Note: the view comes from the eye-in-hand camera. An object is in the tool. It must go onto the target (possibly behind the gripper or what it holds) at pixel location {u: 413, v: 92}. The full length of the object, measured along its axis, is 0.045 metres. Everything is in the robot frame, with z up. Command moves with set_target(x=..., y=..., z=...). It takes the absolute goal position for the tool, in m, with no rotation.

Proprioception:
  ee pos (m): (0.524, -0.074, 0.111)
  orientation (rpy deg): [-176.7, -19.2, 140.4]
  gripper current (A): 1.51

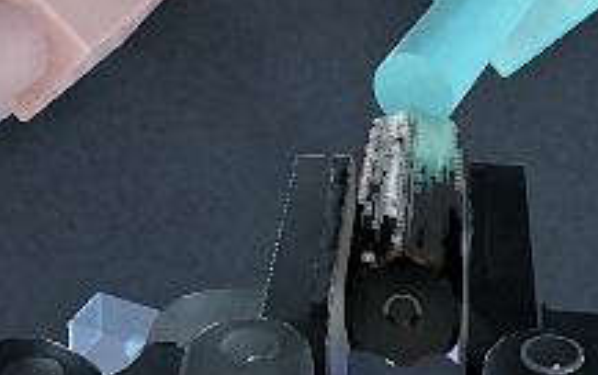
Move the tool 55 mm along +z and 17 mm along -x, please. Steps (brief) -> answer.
Now at (0.524, -0.074, 0.111)
Move by (-0.017, 0.000, 0.055)
x: 0.524 - 0.017 = 0.507
y: -0.074 + 0.000 = -0.074
z: 0.111 + 0.055 = 0.166
Final answer: set_target(x=0.507, y=-0.074, z=0.166)
